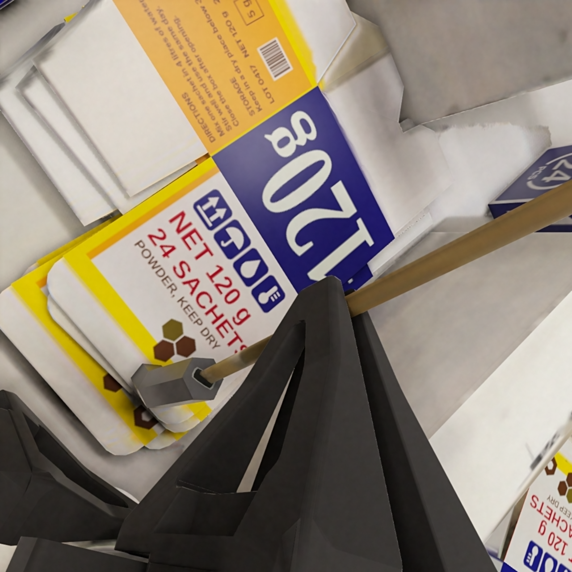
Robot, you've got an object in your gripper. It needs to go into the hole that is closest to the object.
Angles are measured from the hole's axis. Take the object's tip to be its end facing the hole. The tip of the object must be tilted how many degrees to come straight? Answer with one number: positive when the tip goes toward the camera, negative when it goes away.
-2.2°

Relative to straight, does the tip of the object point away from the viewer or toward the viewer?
toward

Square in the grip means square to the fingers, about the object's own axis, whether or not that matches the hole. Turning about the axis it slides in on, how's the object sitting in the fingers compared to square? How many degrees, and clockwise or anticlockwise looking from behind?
13.9 degrees clockwise

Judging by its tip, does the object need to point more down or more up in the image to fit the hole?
up
